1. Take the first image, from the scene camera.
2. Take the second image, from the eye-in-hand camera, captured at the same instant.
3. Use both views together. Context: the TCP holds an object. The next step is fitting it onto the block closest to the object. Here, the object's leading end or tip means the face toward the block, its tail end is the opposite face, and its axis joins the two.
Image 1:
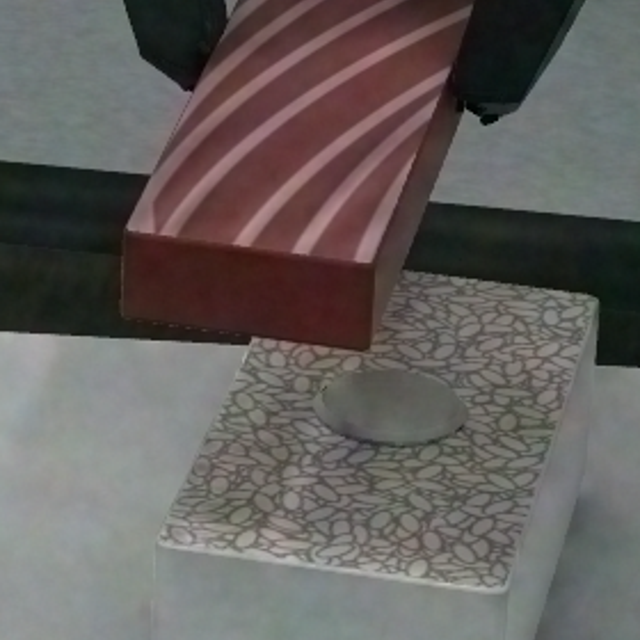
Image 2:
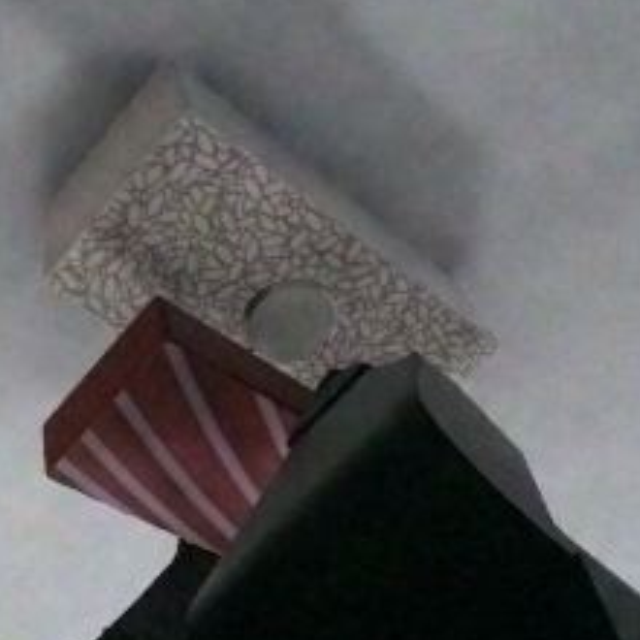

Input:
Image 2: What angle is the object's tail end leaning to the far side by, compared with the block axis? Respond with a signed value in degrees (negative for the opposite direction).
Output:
2
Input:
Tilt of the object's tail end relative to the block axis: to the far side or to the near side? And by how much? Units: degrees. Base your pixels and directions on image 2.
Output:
Far side, 2 deg
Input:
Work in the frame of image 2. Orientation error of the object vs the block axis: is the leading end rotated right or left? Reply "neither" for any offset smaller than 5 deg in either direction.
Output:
neither
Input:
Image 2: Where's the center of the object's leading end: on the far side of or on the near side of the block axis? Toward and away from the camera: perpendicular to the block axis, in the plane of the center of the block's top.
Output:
Far side
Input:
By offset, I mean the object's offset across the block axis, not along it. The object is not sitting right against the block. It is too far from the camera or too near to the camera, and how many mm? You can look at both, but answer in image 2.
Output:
Too far from the camera, by 8 mm.
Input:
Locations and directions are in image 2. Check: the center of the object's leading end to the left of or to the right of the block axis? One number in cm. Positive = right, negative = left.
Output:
-0.6
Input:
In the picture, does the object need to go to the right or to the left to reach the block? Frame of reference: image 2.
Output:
It needs to go to the right.
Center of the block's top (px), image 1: [391, 400]
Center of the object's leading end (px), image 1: [314, 173]
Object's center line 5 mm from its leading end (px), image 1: [317, 128]
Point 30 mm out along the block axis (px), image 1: [410, 133]
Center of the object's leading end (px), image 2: [308, 478]
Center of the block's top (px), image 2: [291, 325]
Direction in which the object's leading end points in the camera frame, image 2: [-0.21, -0.64, 0.74]
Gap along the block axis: 2.6 cm
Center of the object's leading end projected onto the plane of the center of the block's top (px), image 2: [270, 374]
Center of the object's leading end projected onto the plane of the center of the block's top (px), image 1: [299, 403]
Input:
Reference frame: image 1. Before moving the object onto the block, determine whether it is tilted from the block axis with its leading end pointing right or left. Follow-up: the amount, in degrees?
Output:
Right, 1 deg
